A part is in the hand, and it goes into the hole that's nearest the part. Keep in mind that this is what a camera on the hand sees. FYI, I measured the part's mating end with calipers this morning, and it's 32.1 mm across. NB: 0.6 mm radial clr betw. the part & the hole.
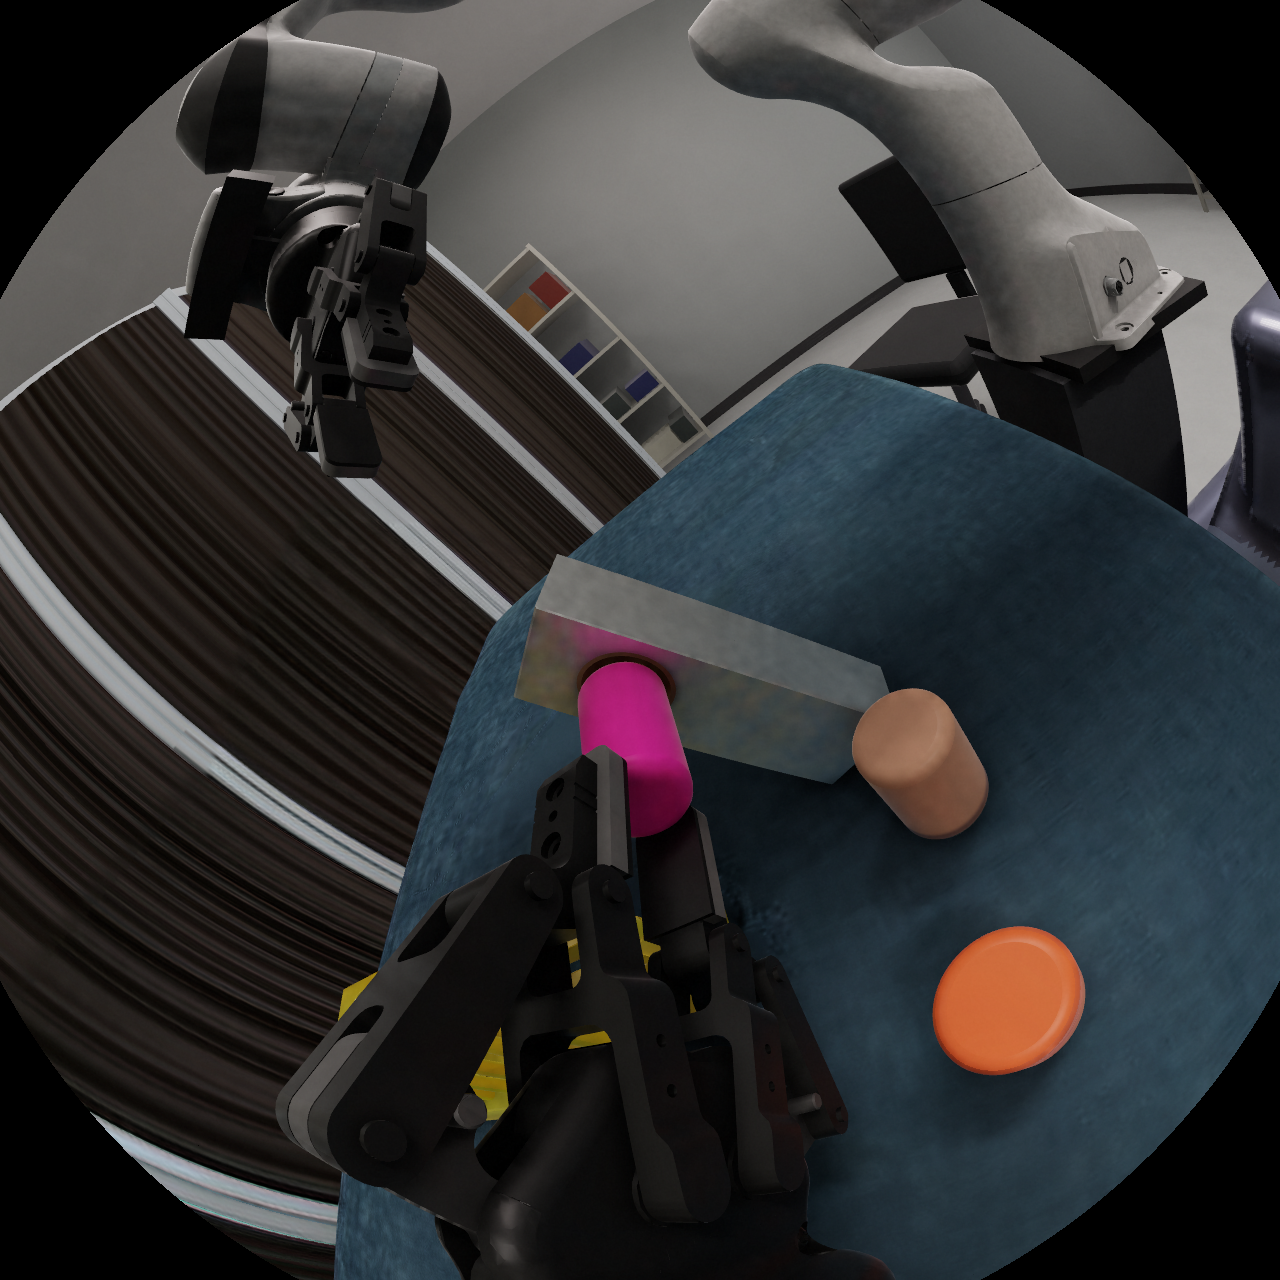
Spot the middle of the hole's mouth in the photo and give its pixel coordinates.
(625, 688)

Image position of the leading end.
(622, 700)

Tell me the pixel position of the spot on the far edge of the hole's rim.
(621, 717)

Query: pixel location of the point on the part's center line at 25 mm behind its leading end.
(633, 742)

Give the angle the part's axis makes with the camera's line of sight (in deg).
32.8

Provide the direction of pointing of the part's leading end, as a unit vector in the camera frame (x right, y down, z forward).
[-0.17, -0.42, 0.89]

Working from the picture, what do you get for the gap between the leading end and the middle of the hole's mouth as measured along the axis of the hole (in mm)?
7.6

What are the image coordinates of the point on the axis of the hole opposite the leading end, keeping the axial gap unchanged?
(623, 704)

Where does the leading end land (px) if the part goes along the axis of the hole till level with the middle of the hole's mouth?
(624, 685)

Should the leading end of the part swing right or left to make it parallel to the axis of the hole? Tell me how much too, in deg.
12.6 degrees right

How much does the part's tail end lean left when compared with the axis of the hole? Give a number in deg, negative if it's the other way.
-12.6

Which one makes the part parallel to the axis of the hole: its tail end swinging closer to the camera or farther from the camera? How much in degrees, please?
18.2 degrees farther

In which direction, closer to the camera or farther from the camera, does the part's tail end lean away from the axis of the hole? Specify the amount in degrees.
18.2 degrees closer

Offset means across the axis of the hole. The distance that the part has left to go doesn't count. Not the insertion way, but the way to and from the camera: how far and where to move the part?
1.6 mm farther from the camera
